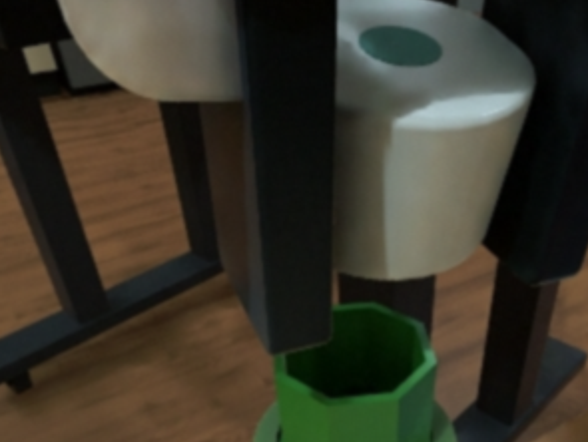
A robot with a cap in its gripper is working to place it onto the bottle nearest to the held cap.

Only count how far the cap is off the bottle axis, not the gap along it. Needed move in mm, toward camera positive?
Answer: 6.4 mm

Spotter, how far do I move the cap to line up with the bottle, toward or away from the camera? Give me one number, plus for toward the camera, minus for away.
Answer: +6.4 mm

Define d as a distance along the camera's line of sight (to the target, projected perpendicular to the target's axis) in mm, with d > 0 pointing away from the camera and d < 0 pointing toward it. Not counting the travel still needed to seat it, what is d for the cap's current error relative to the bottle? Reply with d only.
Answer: 6.4

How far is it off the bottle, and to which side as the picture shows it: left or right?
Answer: 3.4 mm to the right

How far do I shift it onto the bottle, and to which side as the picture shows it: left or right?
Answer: 3.4 mm to the left

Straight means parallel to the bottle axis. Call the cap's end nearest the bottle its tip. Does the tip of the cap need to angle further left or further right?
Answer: Further right

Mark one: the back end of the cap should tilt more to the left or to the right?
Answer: left

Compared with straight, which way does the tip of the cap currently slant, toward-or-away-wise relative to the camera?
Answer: Away from the camera

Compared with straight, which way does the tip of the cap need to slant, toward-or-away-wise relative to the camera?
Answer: Toward the camera
